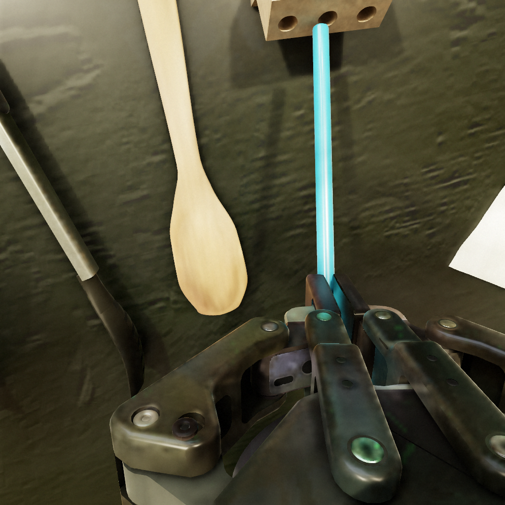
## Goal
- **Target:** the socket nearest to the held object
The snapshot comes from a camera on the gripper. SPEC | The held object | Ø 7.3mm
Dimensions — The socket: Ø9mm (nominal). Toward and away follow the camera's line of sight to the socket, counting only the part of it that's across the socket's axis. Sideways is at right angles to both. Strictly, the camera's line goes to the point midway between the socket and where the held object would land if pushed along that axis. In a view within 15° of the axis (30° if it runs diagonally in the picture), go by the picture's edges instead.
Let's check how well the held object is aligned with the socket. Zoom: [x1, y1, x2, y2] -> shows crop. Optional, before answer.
[260, 0, 360, 100]
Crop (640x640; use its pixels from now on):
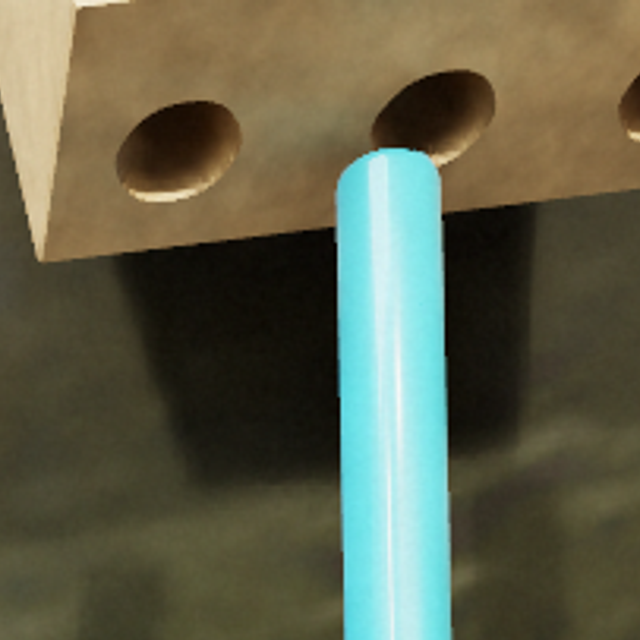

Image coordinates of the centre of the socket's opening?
(432, 121)

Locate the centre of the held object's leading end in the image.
(387, 173)

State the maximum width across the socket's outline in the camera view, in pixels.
136

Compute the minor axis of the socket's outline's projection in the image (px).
86

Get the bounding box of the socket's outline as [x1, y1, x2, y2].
[370, 69, 495, 171]

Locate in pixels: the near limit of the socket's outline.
(422, 77)

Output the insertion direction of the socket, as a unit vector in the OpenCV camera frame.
[-0.19, -0.96, 0.18]

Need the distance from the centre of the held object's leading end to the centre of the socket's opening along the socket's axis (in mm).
2.9

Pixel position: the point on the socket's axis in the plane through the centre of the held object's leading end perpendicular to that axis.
(442, 157)

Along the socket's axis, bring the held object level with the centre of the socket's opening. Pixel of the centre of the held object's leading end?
(378, 138)

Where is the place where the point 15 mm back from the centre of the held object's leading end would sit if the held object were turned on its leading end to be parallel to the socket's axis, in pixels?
(436, 359)

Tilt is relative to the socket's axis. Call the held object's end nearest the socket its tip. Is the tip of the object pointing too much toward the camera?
Yes

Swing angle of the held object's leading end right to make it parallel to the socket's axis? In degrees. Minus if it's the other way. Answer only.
-12
